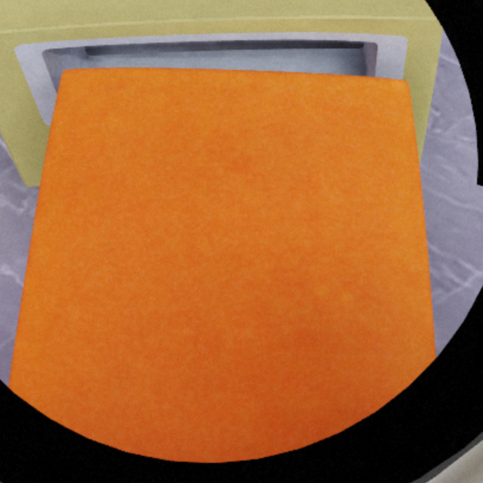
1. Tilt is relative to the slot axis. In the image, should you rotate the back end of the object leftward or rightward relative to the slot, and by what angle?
Leftward, 2°
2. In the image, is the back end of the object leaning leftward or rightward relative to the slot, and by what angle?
Rightward, 2°
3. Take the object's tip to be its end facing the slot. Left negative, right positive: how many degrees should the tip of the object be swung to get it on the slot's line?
2°
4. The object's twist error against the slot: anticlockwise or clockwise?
The twist error is clockwise.
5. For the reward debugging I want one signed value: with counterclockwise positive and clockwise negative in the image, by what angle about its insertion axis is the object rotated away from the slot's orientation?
-6°
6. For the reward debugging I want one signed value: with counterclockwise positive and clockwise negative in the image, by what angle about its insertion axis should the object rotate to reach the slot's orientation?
6°
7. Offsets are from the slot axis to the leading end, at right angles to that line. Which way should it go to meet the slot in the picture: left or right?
Left
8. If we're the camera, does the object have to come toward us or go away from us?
away from us
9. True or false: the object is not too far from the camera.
True
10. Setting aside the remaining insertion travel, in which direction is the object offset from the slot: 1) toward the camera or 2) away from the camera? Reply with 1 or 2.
1
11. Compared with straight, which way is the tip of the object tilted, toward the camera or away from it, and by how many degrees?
Toward the camera, 8°
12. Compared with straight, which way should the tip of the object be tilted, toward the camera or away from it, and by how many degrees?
Away from the camera, 8°
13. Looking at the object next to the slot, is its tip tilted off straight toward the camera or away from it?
Its tip is tilted off toward the camera.
